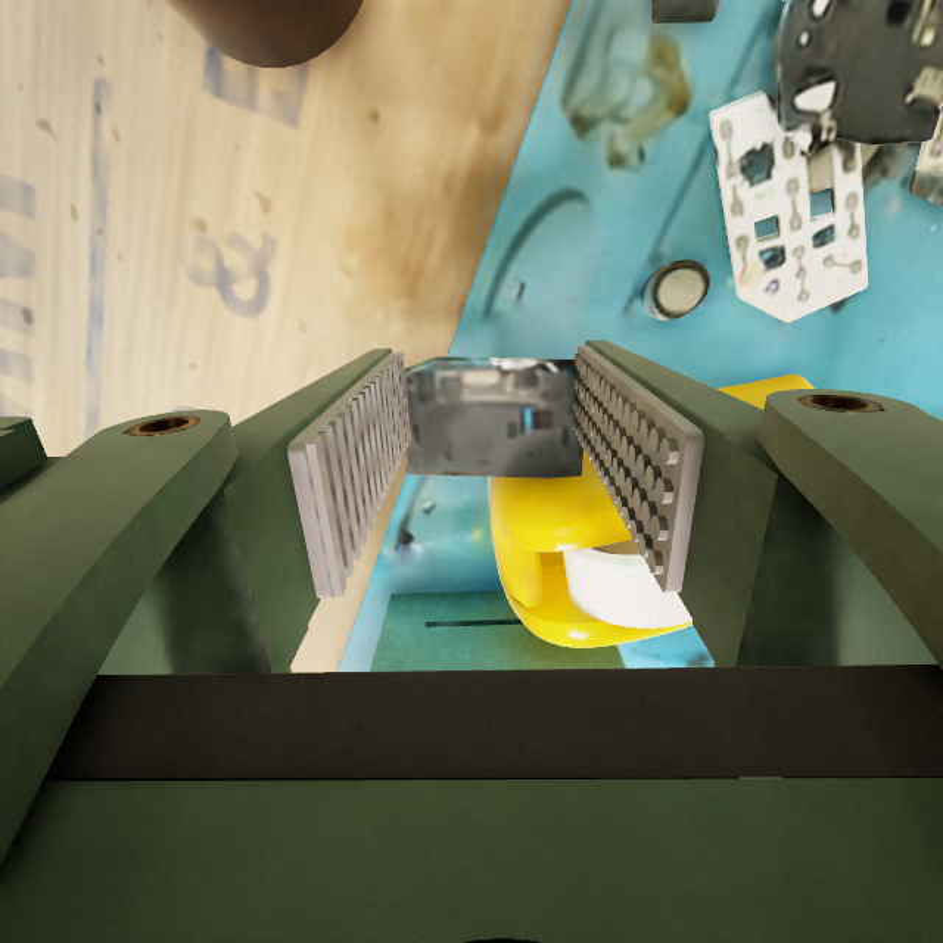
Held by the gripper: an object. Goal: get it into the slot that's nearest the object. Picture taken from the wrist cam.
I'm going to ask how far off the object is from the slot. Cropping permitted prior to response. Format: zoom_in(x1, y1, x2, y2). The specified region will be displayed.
zoom_in(230, 260, 710, 740)
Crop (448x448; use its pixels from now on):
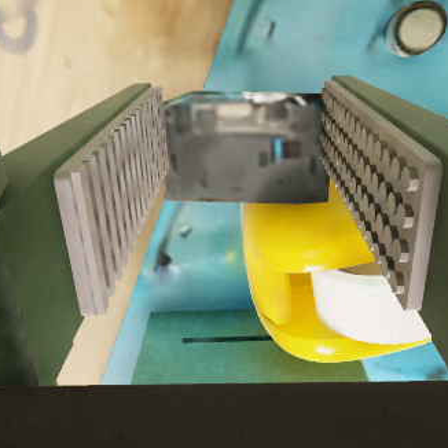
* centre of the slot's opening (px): (248, 338)
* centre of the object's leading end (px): (244, 202)
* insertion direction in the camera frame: [0.04, 0.93, 0.36]
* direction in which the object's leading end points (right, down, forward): [0.05, 0.86, 0.51]
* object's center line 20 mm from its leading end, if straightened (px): (242, 135)
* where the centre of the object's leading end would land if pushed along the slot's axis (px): (249, 361)
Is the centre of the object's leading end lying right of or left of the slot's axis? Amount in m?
0.0001 m right
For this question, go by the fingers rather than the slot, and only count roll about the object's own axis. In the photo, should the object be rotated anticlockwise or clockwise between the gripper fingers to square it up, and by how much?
It should be rotated 6° anticlockwise between the fingers.
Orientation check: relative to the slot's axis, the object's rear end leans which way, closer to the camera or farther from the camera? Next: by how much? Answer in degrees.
9° closer
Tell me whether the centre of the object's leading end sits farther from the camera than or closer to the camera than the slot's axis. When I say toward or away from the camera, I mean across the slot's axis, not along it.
closer
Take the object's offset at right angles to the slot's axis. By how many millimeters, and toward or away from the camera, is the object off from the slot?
11.9 mm toward the camera.
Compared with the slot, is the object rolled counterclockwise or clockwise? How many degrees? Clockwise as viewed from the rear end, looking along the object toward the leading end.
7° clockwise
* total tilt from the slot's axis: 9°
